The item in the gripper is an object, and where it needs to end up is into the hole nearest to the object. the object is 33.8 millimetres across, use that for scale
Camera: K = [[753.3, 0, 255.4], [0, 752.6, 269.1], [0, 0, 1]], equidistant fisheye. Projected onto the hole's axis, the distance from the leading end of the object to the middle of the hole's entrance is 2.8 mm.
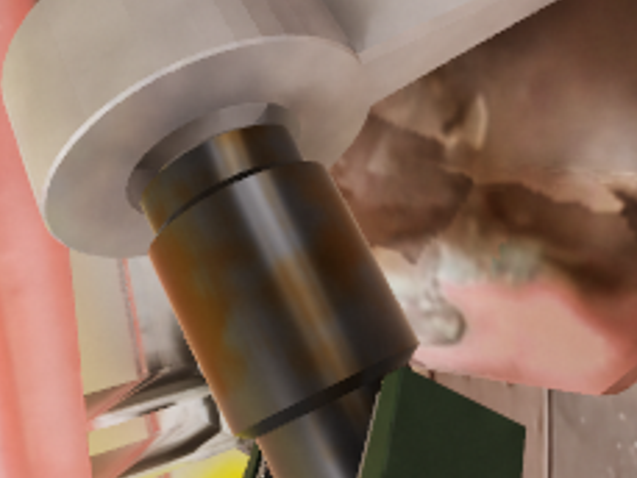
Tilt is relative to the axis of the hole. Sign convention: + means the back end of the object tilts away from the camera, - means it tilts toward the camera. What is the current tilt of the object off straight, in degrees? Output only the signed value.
+7.4
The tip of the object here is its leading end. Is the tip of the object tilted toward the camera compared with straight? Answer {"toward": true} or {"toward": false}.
{"toward": true}
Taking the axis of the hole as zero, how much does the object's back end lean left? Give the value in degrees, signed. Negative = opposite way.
-0.9
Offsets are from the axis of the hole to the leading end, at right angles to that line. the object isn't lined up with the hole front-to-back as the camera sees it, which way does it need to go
back, away from the camera
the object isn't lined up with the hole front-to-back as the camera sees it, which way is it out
forward, toward the camera
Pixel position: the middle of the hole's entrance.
(215, 164)
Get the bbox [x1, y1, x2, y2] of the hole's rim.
[126, 103, 300, 217]
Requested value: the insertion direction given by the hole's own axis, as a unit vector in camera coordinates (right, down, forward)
[-0.41, -0.85, 0.33]
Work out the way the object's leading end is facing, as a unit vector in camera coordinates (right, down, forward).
[-0.44, -0.88, 0.21]
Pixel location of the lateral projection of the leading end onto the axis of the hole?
(221, 176)
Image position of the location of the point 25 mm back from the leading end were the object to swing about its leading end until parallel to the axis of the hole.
(271, 285)
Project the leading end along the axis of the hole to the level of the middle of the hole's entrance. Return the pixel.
(206, 149)
